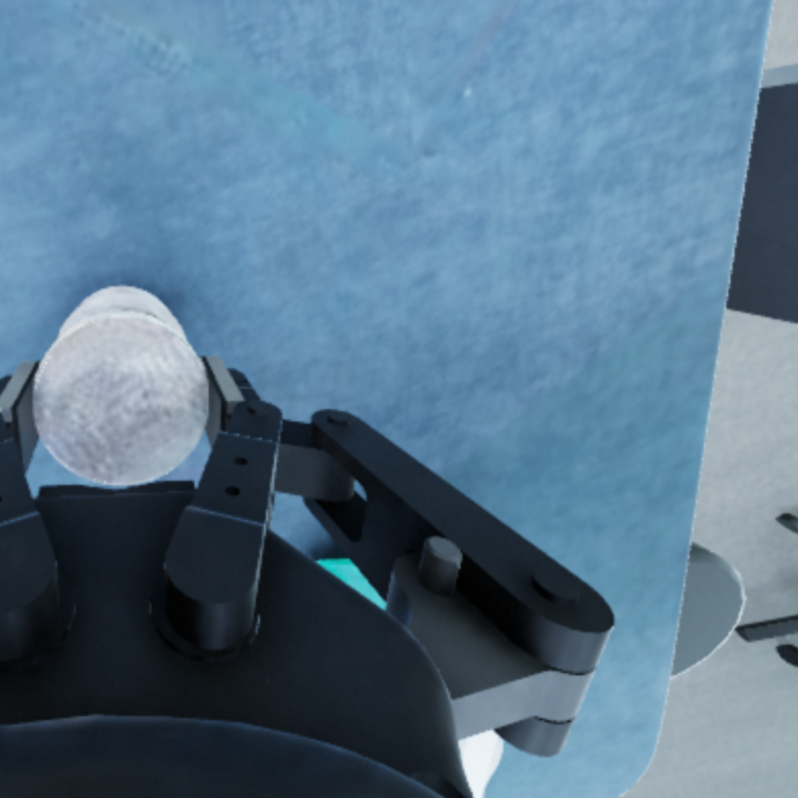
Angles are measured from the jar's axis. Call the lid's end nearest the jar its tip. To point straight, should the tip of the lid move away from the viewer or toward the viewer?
toward

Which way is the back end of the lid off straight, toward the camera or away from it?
Toward the camera, by 8°.

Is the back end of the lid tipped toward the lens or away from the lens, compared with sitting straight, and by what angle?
Toward the lens, 8°
